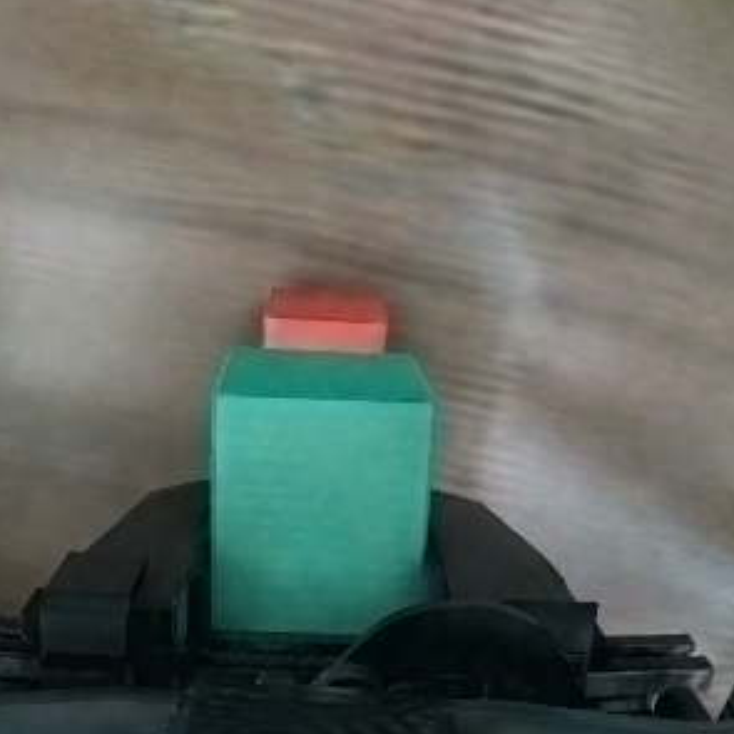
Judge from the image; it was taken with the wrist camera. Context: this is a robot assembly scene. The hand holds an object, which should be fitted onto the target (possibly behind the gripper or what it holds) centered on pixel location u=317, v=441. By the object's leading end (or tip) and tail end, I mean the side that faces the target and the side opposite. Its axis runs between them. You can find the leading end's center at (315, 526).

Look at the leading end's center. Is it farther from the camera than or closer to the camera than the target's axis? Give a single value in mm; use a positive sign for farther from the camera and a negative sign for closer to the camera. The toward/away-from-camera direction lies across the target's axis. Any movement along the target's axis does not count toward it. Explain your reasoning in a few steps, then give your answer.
Leading end at (315, 526), target at (317, 441)
Gap along the axis ≈ 70.6 mm
Pushed straight on, it lands at (322, 389)
Its miss has a component of 52.4 px closer to the camera
Scale that way ≈ 3.94 px/mm
Offset = 52.4 / 3.94 = 13.3 mm
Answer: -13.3
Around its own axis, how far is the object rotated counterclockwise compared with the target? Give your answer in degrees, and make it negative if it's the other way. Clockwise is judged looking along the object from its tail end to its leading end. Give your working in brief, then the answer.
Across its leading end, its midline runs from (226, 523) to (403, 529)
Matched to the target, that would run from (227, 521) to (403, 532)
So it's rolled about 2° counterclockwise
Answer: 2
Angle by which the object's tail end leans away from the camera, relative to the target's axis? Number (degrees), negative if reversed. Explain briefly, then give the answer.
If it were straight, the object would be seen about 27° from end-on
It's seen about 23° from end-on
Its tail end leans 27 - 23 = 4° closer to the camera, so its leading end points farther from the camera
Answer: -4
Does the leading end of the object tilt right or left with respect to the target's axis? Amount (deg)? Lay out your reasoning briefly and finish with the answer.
Leading end at (315, 526)
20 mm back along its center line: (314, 579)
If it were straight, that would be at (311, 588)
The difference has a component of 2.3 px right
At about 6.8 px/mm, that's 2.3 / 6.8 = 0.3 mm
Its tail end leans asin(0.3 / 20) = 1° that way, so its leading end points left
Answer: left, 1°
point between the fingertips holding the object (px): (315, 547)
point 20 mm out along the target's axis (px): (315, 475)
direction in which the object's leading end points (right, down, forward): [0.01, -0.29, 0.96]
